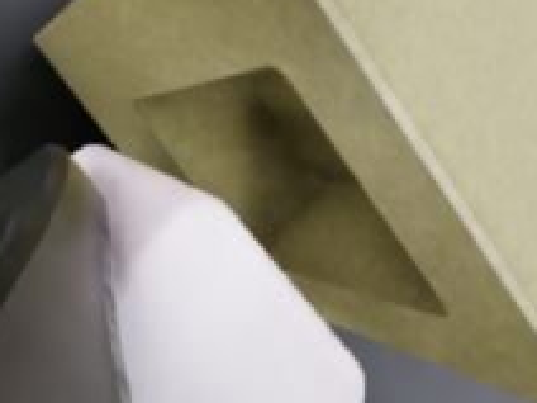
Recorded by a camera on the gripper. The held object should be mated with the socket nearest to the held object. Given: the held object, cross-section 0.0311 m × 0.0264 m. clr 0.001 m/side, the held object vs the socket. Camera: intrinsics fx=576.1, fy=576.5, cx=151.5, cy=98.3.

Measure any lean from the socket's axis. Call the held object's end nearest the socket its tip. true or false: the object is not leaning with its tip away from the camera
true

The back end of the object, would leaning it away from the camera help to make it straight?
No
